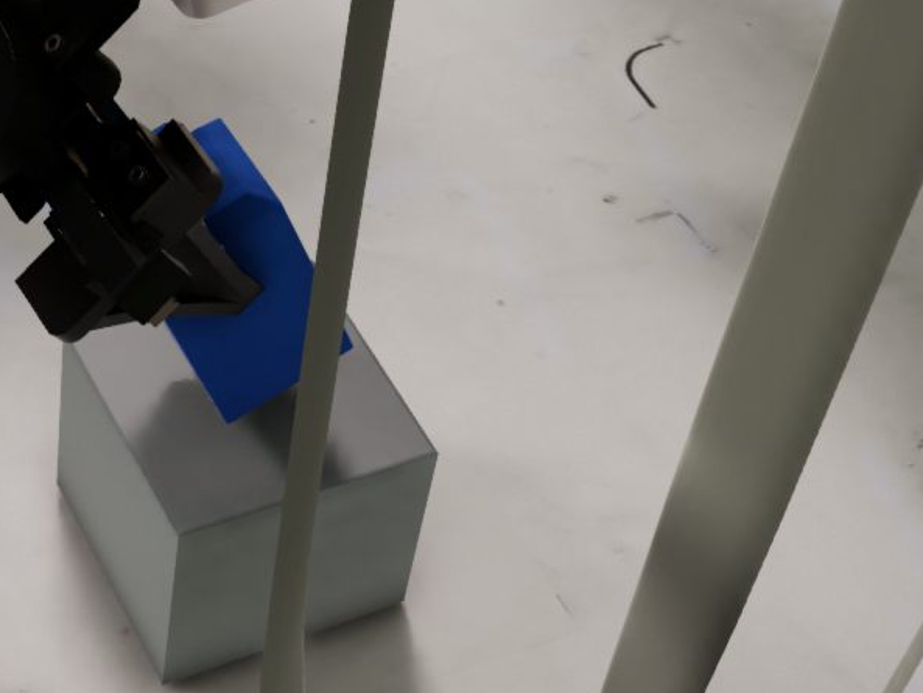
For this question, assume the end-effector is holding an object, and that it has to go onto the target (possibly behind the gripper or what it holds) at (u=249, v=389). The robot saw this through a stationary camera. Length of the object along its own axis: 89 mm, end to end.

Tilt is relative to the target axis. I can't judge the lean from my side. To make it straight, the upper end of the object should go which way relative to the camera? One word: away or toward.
away
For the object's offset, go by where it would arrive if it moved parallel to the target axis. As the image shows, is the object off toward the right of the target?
Yes
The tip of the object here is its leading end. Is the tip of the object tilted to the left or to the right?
The tip is tilted to the right.
